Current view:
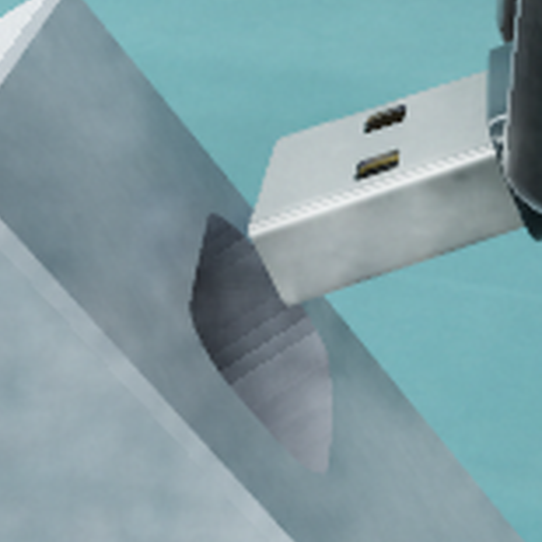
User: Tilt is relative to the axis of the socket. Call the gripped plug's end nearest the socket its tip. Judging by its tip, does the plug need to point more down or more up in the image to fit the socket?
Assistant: down

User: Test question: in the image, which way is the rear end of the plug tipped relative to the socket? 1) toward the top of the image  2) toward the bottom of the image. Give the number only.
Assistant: 2

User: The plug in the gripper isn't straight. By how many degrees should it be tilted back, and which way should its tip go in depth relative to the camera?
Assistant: 2.3°, tip toward the camera

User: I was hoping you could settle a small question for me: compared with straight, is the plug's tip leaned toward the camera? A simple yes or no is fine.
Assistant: No

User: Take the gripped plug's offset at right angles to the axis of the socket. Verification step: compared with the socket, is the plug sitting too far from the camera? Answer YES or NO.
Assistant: YES

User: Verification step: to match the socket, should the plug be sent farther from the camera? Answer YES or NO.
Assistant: NO

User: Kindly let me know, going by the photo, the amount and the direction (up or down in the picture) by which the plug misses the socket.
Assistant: Up, 4.4 mm

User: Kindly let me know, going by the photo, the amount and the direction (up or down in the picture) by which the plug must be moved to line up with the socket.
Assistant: Down, 4.4 mm

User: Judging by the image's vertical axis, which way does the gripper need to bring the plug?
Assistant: Down
